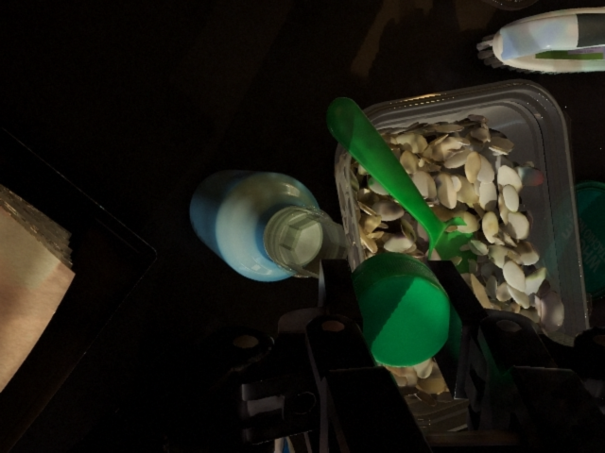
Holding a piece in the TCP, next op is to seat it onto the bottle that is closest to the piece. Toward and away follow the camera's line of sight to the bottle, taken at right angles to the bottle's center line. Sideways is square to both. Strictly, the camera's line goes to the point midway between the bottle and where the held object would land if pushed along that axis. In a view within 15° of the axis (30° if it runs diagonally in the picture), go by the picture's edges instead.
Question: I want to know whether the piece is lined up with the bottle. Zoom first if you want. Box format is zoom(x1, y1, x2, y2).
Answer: zoom(240, 110, 500, 370)
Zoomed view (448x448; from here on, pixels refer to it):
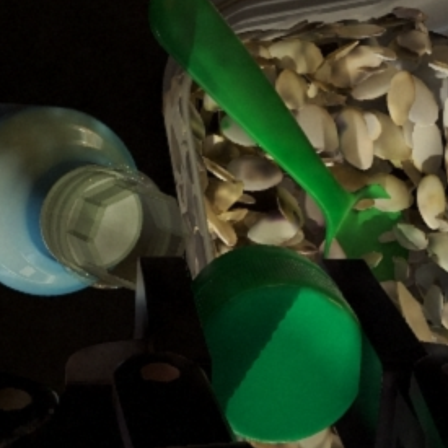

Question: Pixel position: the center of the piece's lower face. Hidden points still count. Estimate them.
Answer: [258, 319]

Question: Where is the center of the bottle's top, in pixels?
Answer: [139, 238]

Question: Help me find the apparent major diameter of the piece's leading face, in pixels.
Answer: 159

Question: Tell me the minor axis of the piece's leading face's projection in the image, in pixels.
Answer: 147

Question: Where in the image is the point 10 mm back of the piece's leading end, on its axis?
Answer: [270, 343]

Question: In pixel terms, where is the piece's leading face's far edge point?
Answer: [325, 353]

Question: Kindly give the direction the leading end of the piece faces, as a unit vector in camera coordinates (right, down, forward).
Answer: [-0.04, -0.24, 0.97]

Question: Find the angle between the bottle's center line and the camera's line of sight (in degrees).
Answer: 21

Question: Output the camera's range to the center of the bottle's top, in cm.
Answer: 19.7 cm

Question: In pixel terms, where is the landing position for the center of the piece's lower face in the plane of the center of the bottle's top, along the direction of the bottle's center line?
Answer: [170, 277]

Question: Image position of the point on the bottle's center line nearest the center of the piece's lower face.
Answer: [220, 272]

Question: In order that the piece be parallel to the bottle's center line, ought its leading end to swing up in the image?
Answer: No

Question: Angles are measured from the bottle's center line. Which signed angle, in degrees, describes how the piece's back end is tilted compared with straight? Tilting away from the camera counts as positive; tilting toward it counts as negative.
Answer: -11°

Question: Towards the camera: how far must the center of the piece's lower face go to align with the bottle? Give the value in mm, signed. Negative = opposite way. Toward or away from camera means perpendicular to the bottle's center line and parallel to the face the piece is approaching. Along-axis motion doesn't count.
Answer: 9.3
